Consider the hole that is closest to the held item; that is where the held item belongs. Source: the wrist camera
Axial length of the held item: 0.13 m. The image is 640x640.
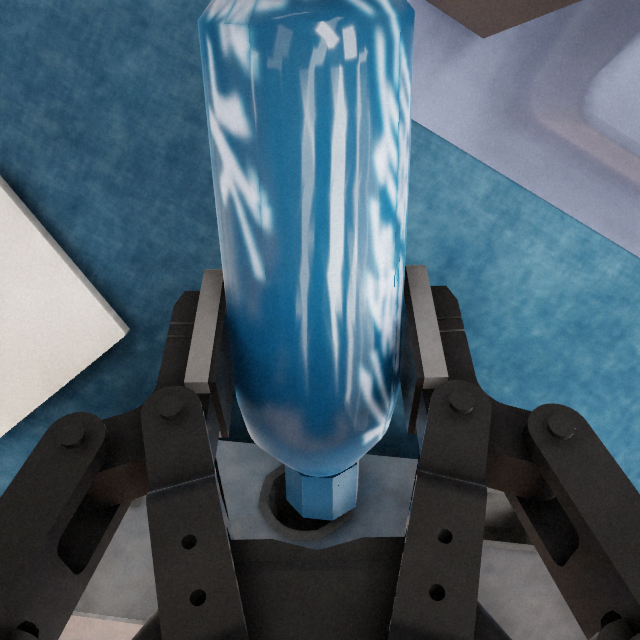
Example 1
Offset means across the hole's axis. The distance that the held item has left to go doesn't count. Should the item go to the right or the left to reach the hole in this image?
The left
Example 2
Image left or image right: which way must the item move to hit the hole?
Image left
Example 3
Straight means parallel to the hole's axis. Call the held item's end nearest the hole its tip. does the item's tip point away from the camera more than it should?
no
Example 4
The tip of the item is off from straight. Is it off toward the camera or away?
toward
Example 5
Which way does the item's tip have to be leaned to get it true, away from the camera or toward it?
Away
